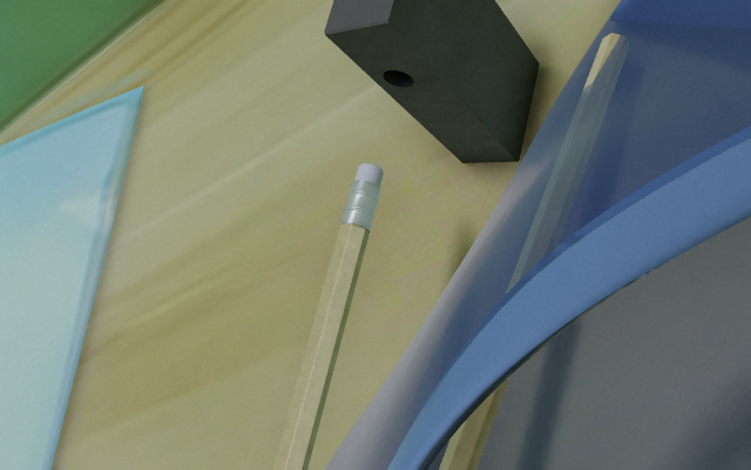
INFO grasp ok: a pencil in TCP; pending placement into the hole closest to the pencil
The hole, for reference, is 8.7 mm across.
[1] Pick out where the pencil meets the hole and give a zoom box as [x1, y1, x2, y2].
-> [250, 0, 500, 250]
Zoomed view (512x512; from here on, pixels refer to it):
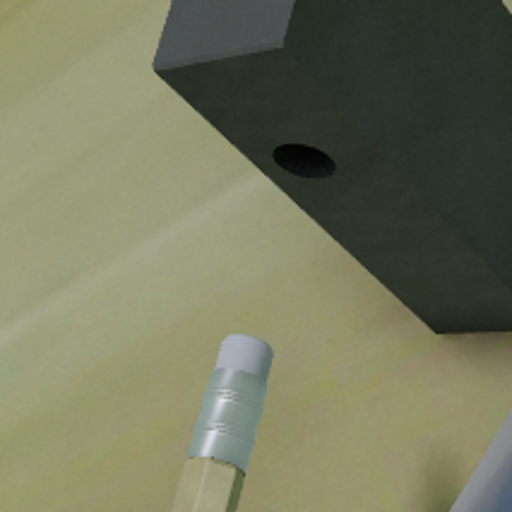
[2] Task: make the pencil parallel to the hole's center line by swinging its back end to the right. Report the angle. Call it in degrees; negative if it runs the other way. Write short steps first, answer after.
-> Leading end at [249, 344]
20 mm back along its center line: [211, 483]
If it were straight, that would be at [210, 486]
The difference has a component of 0.4 px to the right
At about 7.84 px/mm, that's 0.4 / 7.84 = 0.1 mm
Its back end leans asin(0.1 / 20) = 0° that way
=> 0
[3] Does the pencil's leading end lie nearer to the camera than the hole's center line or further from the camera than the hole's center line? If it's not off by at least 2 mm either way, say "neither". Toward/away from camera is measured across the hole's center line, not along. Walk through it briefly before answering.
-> Leading end at [249, 344], hole at [304, 161]
Gap along the axis ≈ 25.0 mm
Pushed straight in, it lands at [294, 177]
Its miss has a component of 17.8 px further from the camera
Scale that way ≈ 3.52 px/mm
Offset = 17.8 / 3.52 = 5.1 mm
=> Further
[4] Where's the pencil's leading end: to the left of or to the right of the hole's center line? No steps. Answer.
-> Left
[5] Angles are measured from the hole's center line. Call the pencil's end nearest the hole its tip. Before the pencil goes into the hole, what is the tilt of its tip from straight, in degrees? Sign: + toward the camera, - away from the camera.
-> -4°
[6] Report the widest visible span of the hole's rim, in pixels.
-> 66 px
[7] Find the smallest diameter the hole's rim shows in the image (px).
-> 31 px
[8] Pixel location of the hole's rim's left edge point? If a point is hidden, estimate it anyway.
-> [272, 152]
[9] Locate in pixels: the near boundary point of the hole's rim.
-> [308, 146]
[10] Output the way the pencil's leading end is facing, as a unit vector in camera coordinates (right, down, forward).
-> [0.24, -0.92, 0.32]
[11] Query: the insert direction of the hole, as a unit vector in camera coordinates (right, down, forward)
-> [0.25, -0.93, 0.26]
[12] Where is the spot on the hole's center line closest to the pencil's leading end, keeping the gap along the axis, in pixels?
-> [257, 332]
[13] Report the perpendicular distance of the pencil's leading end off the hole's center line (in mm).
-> 5.1 mm
